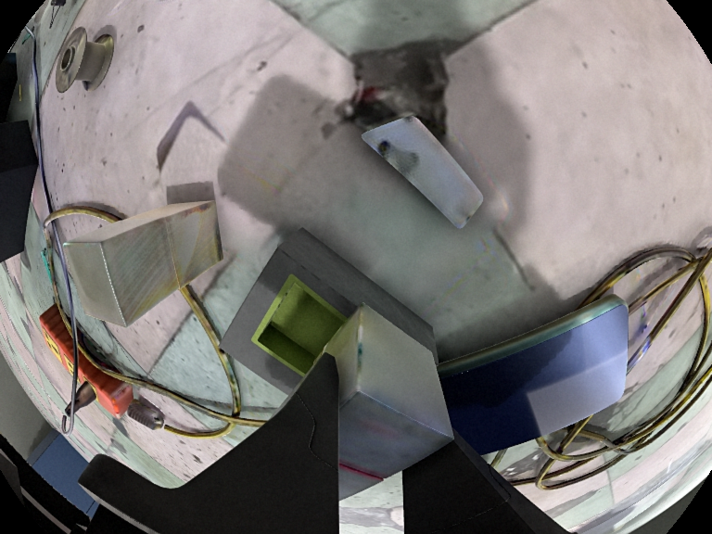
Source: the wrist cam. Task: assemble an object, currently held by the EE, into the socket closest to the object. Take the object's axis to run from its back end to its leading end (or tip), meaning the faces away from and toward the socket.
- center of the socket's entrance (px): (311, 341)
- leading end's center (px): (373, 355)
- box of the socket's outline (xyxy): [253, 282, 377, 387]
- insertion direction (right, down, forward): [0.13, -0.37, 0.92]
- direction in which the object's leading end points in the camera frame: [0.04, -0.38, 0.92]
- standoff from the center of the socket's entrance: 7 mm
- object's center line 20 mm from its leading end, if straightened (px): (368, 391)
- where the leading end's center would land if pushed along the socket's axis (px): (374, 344)
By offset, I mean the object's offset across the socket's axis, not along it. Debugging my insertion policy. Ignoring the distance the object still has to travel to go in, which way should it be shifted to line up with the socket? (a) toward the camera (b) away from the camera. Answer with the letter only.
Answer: b
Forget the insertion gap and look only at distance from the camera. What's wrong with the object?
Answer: Too close to the camera.
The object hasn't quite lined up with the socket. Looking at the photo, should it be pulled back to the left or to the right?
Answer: It should be pulled back to the left.
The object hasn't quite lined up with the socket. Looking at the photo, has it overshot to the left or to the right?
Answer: It has overshot to the right.
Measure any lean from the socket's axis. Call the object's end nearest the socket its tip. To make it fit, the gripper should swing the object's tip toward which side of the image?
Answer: Right
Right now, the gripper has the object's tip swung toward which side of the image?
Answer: Left
